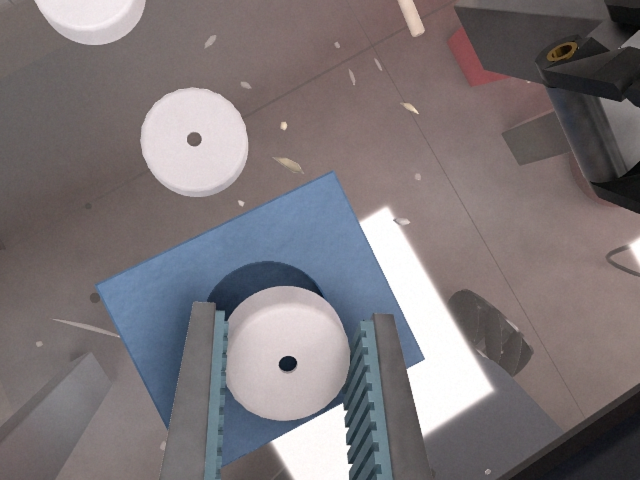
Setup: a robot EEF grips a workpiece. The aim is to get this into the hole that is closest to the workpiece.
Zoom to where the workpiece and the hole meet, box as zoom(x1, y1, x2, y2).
zoom(160, 180, 450, 470)
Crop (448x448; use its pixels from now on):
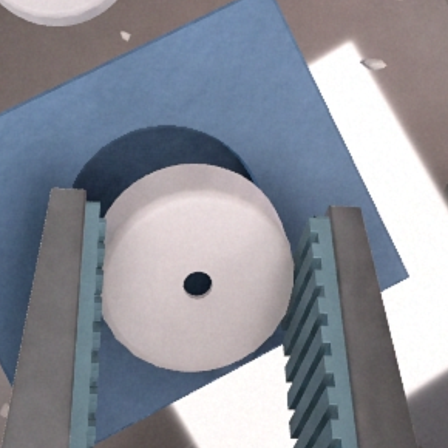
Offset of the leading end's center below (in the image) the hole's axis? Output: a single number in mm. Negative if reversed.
3.1
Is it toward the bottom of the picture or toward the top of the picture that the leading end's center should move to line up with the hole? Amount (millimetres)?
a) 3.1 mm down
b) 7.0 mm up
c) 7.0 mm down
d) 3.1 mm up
d
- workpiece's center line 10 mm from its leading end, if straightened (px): [196, 264]
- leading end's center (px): [191, 255]
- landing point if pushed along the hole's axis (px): [186, 245]
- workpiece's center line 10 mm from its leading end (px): [196, 281]
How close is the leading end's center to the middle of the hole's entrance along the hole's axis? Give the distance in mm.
Hard to tell when looking along the axis: about 0 to 16 mm. A look from the side would help.
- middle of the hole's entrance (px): [166, 227]
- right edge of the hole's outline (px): [267, 226]
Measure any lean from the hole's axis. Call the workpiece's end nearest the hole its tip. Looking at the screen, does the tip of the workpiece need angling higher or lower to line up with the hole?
Lower
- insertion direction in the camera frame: [-0.13, 0.02, 0.99]
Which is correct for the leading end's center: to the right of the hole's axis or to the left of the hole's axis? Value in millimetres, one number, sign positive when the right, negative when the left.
3.4
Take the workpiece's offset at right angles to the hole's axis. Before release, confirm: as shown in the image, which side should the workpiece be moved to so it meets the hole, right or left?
Left
